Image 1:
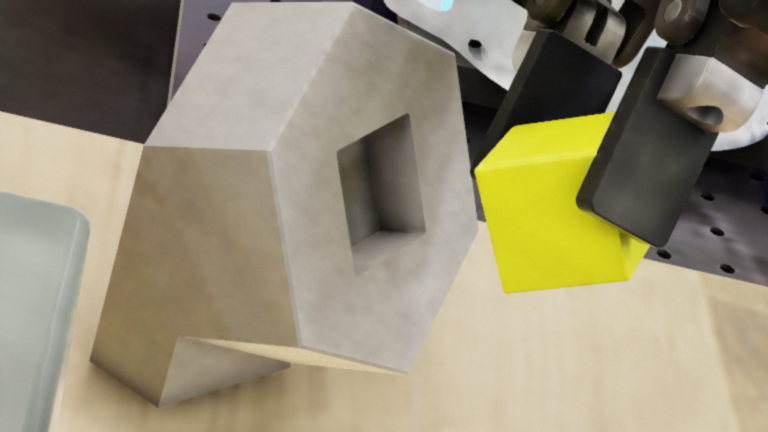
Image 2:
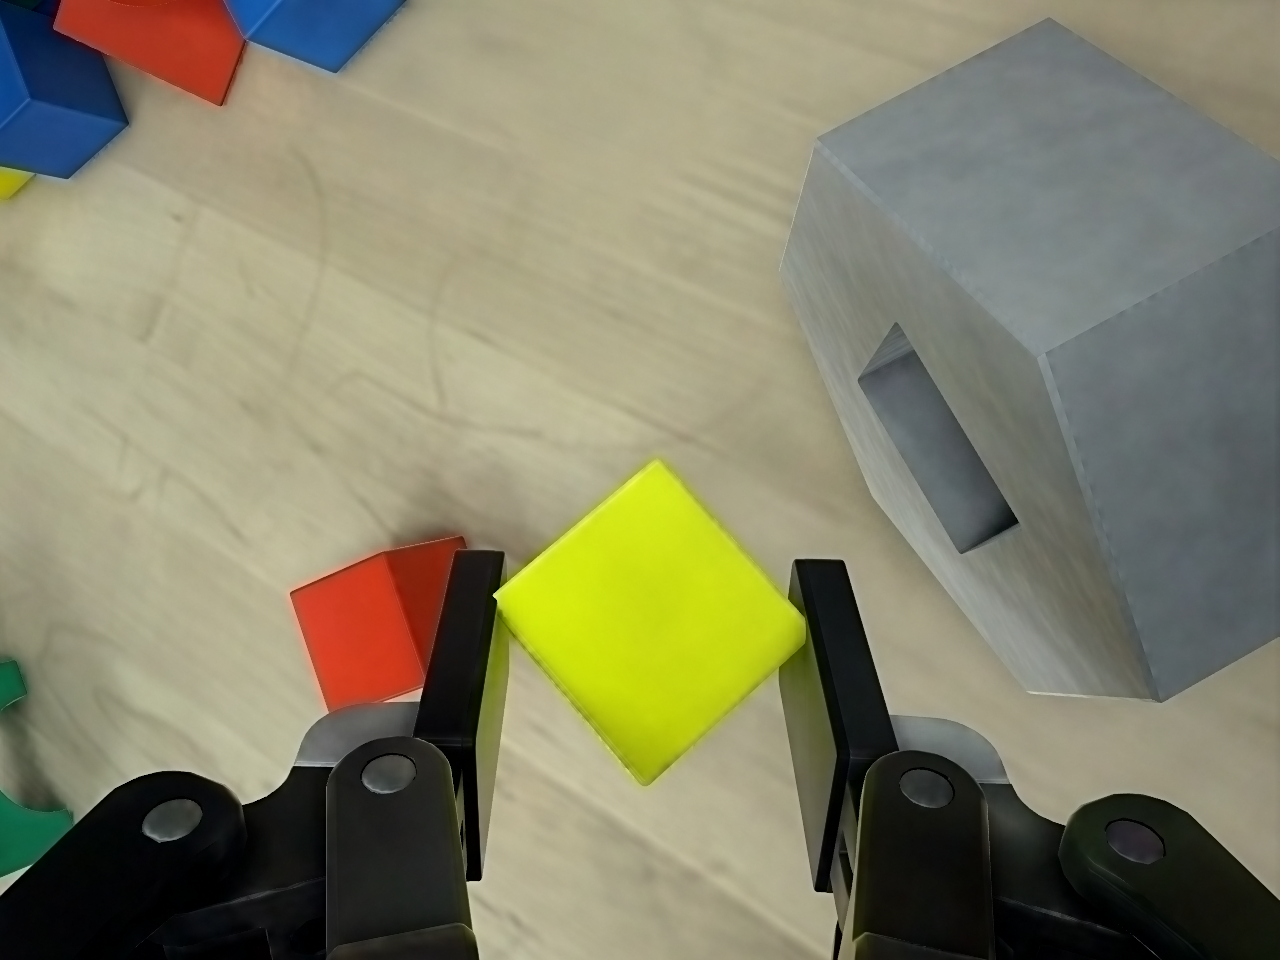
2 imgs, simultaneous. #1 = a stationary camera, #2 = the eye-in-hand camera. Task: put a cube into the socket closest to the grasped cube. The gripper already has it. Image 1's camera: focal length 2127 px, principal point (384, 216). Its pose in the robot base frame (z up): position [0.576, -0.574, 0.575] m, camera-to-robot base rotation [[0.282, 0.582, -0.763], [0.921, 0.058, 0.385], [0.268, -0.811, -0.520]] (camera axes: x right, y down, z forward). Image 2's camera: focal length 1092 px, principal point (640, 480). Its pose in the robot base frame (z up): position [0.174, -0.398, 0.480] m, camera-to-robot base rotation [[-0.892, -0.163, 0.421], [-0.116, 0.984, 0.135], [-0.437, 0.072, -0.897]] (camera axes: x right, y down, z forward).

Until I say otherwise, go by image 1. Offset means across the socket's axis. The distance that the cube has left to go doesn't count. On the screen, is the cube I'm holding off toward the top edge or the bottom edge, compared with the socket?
bottom
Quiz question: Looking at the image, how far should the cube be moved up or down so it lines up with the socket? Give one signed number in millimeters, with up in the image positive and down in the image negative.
+1.9 mm
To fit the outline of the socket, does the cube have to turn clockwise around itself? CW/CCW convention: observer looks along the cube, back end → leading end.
yes
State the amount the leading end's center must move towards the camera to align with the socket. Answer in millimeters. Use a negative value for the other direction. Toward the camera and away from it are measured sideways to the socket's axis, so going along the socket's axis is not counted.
1.0
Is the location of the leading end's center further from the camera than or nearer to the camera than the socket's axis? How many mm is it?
further, 1.0 mm
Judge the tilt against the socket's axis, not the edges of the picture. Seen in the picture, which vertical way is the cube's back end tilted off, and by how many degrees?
Up, 10°
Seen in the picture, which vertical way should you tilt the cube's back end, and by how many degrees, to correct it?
Down, 10°
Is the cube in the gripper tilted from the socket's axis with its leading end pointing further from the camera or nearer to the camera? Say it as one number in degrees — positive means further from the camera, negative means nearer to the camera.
-10
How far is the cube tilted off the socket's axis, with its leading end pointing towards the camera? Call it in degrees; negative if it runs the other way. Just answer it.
10
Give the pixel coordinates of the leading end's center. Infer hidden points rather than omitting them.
(507, 208)
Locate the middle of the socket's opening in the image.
(382, 193)
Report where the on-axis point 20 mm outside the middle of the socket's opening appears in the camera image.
(457, 197)
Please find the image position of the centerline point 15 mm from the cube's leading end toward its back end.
(572, 200)
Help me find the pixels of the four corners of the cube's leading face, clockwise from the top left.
(512, 125), (540, 245), (502, 295), (472, 169)
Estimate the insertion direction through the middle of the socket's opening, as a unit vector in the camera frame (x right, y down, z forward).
[-0.83, -0.05, 0.55]
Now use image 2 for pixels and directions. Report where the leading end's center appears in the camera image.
(724, 561)
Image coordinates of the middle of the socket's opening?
(930, 447)
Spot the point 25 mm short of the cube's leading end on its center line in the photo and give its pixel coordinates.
(587, 681)
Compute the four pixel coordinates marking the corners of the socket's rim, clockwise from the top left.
(896, 320), (1024, 530), (959, 555), (856, 380)
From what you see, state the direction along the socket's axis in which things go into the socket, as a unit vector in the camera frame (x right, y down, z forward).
[0.88, -0.47, 0.06]
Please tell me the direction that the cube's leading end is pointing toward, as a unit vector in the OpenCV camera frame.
[0.75, -0.63, 0.19]
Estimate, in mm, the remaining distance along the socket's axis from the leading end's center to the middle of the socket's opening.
32.6 mm
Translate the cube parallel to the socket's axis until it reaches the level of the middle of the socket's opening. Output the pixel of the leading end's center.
(928, 451)
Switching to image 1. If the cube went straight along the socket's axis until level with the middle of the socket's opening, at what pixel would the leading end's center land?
(384, 202)
